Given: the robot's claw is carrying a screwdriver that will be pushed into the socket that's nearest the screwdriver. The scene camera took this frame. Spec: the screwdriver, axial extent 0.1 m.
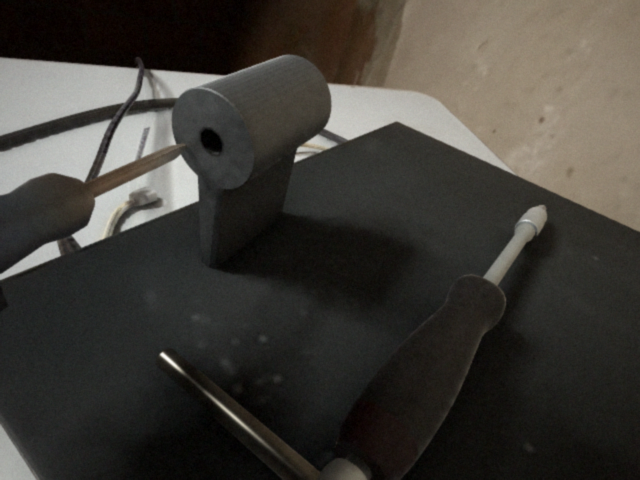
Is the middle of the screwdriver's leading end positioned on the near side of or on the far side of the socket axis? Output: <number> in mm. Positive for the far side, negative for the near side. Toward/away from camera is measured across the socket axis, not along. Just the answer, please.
10.7
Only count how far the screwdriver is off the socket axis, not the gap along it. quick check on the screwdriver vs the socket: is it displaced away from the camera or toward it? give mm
away from the camera, 10.7 mm
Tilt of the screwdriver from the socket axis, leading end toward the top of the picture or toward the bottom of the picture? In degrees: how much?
down, 1°
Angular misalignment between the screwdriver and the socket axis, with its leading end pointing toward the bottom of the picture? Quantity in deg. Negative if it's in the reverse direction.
1
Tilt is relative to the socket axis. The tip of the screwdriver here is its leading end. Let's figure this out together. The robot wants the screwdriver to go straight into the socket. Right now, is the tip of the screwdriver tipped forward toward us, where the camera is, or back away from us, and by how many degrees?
Back away from us, 4 degrees.
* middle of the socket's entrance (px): [211, 142]
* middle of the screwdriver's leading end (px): [185, 146]
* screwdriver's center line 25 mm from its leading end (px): [119, 177]
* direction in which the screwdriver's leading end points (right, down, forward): [0.42, -0.48, 0.77]
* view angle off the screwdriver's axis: 46°
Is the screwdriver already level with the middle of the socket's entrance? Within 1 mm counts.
yes
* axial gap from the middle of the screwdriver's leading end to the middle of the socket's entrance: 0.1 mm
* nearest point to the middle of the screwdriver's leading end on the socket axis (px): [211, 142]
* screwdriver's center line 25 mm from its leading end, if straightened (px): [116, 180]
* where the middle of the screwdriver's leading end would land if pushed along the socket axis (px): [185, 146]
